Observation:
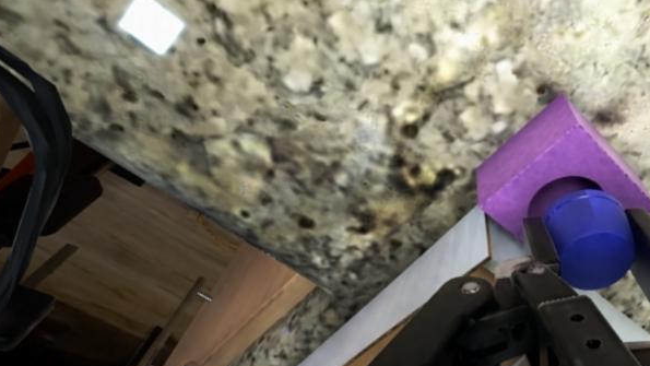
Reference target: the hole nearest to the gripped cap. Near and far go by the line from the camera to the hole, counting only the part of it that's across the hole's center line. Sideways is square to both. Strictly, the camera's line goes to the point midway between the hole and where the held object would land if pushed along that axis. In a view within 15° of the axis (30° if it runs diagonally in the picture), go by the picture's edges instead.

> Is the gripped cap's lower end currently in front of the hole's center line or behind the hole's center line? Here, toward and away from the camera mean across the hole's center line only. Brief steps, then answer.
Leading end at (581, 224), hole at (567, 211)
Gap along the axis ≈ 14.7 mm
Pushed straight in, it lands at (573, 202)
Its miss has a component of 6.3 px toward the viewer
Scale that way ≈ 2.03 px/mm
Offset = 6.3 / 2.03 = 3.1 mm
So: In front
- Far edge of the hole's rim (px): (578, 240)
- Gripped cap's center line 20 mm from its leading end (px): (595, 259)
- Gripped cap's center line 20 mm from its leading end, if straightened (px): (594, 259)
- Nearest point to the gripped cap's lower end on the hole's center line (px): (575, 233)
